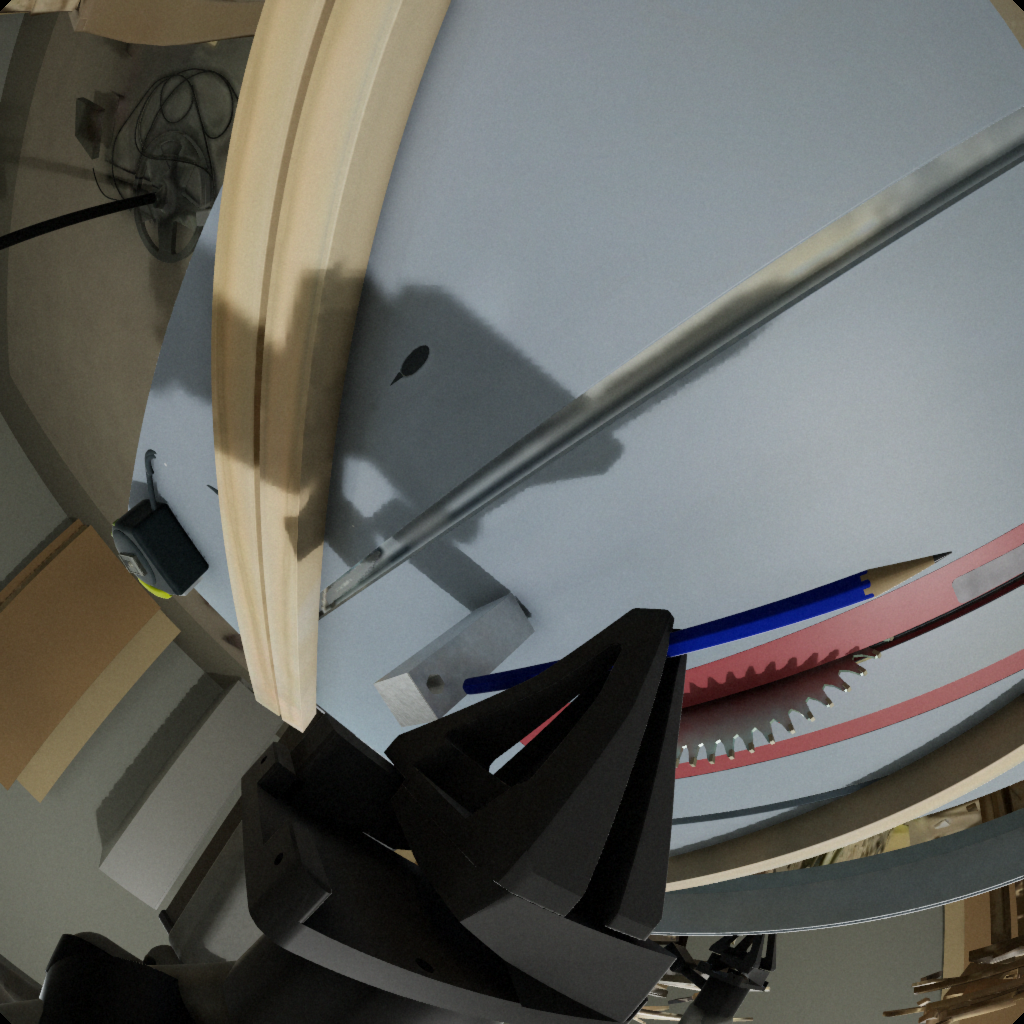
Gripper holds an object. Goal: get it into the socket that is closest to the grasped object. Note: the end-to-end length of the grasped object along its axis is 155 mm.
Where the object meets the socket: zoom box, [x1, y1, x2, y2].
[410, 630, 520, 740]
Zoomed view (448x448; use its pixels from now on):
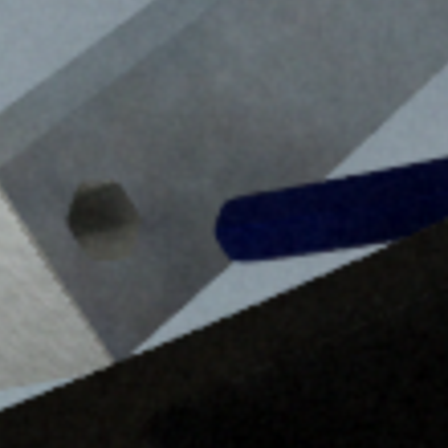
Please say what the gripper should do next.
Tilt the object's rear end 4° up in the image, pivoting on its leading end. Move the object 4 mm up in the image and 8 mm closer to the camera. Then guide it straight in.
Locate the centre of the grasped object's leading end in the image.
[232, 232]
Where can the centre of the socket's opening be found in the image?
[104, 220]
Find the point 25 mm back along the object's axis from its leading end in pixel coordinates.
[425, 199]
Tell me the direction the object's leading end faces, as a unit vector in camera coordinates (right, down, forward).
[-0.68, 0.36, 0.64]
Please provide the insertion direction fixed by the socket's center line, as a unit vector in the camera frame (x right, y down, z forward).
[-0.68, 0.42, 0.60]
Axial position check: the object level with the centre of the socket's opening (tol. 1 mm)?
no
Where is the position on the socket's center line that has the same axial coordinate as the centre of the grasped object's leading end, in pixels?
[151, 207]
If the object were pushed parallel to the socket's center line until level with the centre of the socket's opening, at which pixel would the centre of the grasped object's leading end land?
[185, 245]
